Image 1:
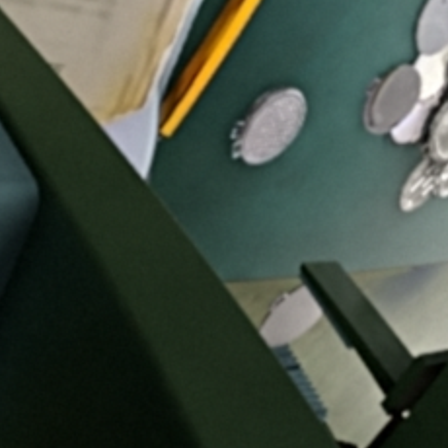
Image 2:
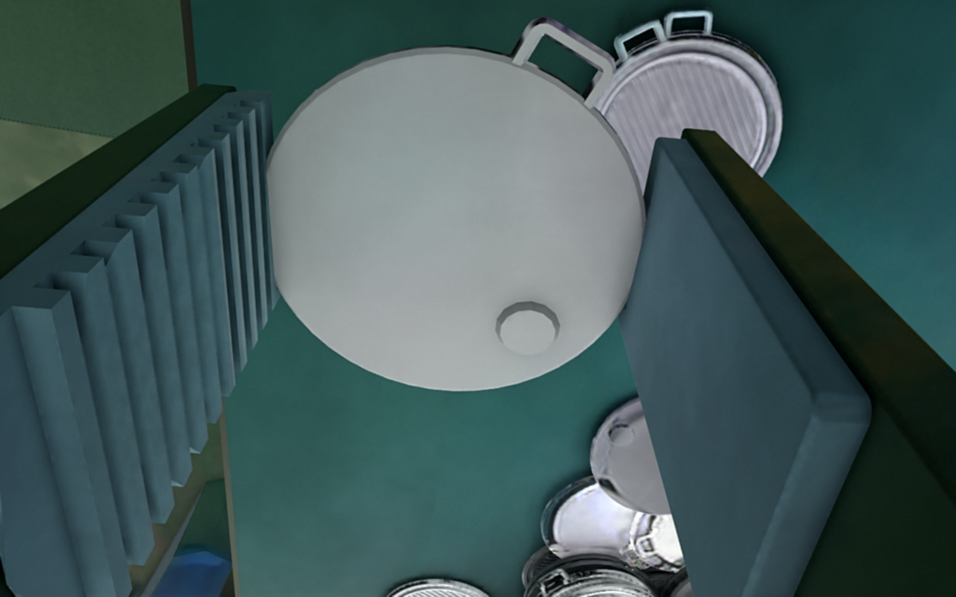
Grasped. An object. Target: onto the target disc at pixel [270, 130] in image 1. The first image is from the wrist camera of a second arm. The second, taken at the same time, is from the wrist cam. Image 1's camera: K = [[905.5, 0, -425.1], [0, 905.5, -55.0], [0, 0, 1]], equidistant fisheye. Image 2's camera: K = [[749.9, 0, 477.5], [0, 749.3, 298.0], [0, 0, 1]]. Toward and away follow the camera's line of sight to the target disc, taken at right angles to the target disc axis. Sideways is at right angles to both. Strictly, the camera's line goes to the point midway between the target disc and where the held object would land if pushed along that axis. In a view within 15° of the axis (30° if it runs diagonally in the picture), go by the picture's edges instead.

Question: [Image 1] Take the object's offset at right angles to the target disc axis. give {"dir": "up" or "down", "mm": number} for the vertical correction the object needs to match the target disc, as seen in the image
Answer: {"dir": "up", "mm": 44.2}
